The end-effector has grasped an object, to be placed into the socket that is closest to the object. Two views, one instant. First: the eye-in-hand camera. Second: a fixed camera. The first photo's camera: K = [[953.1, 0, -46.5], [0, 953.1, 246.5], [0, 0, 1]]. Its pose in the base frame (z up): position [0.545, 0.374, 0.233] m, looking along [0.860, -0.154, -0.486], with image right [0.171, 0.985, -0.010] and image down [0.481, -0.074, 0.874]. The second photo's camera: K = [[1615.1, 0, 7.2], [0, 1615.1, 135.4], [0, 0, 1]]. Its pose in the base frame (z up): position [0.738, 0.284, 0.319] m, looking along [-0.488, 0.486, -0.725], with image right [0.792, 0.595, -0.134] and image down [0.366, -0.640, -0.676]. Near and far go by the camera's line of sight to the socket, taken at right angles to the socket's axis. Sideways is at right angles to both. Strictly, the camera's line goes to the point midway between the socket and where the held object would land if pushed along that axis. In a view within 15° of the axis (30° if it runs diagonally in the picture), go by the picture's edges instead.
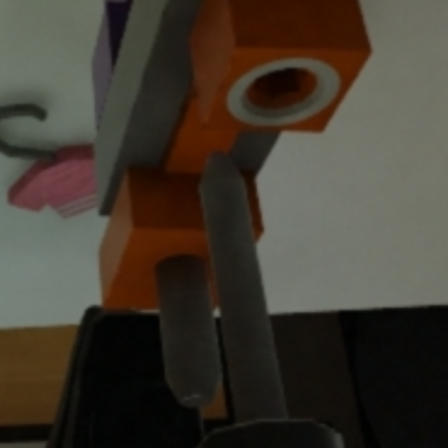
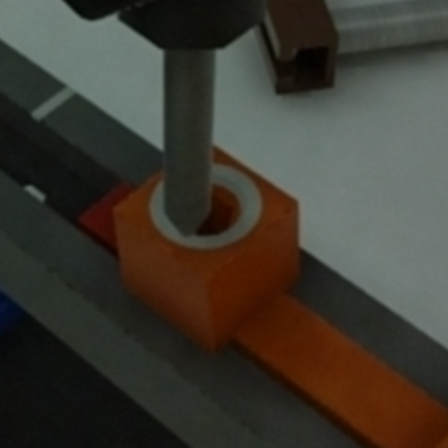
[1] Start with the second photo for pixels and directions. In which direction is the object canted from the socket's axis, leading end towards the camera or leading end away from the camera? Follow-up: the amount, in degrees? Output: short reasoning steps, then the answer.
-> Leading end at (186, 231)
30 mm back along its center line: (189, 68)
If it were straight, that would be at (172, 66)
The difference has a component of 2.8 px towards the camera
At about 6.15 px/mm, that's 2.8 / 6.15 = 0.5 mm
Its rear end leans asin(0.5 / 30) = 1° that way, so its leading end points away from the camera
Answer: 1° away
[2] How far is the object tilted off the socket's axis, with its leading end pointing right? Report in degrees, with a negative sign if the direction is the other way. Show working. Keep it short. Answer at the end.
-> Leading end at (186, 231)
30 mm back along its center line: (189, 68)
If it were straight, that would be at (172, 66)
The difference has a component of 16.9 px right
At about 8.76 px/mm, that's 16.9 / 8.76 = 1.9 mm
Its rear end leans asin(1.9 / 30) = 4° that way, so its leading end points left
Answer: -4
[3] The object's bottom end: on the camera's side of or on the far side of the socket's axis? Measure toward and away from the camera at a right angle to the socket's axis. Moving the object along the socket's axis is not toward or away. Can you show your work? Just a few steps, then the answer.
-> The second photo: leading end at (186, 231), socket at (205, 204)
The first photo: leading end at (216, 152), socket at (282, 93)
Let g be the gap along the axis, d the offset away from the second photo's camera, and s the offset to the right in the second photo
s ≈ -2.7 mm
In the second photo it looks -3.2 mm out along the axis: 0.65 g + 0.76 d + 0.01 s = -3.2
In the first photo it looks 6.0 mm out along the axis: 0.81 g - 0.23 d + 0.54 s = 6.0
Solving: g = 6.5 mm, d = -9.7 mm
Answer: Camera's side
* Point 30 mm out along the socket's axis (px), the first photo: (320, 287)
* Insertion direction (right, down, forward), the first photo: [0.01, -0.87, 0.49]
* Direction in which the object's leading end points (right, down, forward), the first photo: [-0.03, -0.90, 0.44]
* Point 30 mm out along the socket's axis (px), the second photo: (194, 46)
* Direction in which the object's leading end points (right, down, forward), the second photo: [0.07, 0.67, 0.74]
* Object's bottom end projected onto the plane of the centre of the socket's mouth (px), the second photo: (189, 262)
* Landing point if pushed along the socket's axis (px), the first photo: (210, 115)
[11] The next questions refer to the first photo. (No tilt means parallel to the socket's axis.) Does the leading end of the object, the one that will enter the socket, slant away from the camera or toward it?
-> toward
